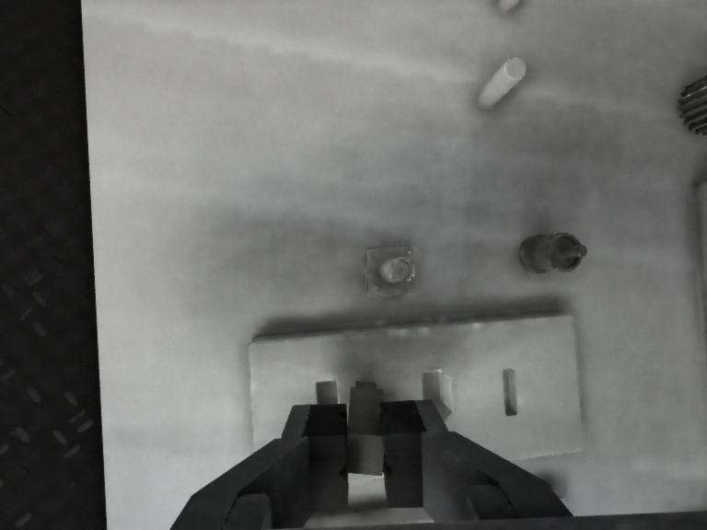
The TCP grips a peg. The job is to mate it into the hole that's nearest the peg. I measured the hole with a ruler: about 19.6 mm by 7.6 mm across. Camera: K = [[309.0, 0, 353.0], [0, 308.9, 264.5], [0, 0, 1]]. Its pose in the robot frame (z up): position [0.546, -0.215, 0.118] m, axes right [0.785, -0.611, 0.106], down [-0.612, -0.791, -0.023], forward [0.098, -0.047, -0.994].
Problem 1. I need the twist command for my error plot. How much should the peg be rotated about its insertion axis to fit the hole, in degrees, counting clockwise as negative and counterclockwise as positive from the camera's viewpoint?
8°

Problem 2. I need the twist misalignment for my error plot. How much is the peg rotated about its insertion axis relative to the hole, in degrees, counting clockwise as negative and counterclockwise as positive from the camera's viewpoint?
-8°

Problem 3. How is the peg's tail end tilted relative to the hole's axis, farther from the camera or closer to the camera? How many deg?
2° closer

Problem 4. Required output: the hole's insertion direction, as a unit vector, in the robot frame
[0.00, 0.00, -1.00]

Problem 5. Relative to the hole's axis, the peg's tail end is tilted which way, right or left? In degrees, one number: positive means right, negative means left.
-7

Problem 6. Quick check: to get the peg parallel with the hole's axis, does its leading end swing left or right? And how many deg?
7° left

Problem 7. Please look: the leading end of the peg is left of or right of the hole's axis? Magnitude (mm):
12 mm right

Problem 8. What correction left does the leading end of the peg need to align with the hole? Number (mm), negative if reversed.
+12

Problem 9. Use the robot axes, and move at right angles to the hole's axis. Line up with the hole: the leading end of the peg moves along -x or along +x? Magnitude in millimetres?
10 mm -x

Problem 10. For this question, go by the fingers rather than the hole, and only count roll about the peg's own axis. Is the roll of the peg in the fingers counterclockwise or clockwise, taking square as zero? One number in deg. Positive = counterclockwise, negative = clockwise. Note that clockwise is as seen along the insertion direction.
-7

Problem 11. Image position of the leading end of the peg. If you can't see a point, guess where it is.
(363, 409)

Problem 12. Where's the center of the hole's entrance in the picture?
(328, 410)

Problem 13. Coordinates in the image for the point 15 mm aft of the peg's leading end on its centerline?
(364, 432)

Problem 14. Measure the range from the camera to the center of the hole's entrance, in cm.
11.4 cm

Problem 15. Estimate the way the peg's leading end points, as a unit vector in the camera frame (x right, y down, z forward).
[0.02, 0.04, 1.00]

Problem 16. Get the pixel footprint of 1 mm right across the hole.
3.0

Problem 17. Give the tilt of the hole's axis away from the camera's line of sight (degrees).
24

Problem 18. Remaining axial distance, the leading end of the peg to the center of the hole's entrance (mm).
2 mm

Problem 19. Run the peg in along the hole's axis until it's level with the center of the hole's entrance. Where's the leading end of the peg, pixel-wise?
(363, 407)

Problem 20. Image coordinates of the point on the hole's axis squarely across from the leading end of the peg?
(328, 413)

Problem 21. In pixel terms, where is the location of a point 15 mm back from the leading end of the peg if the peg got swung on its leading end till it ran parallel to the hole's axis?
(371, 433)
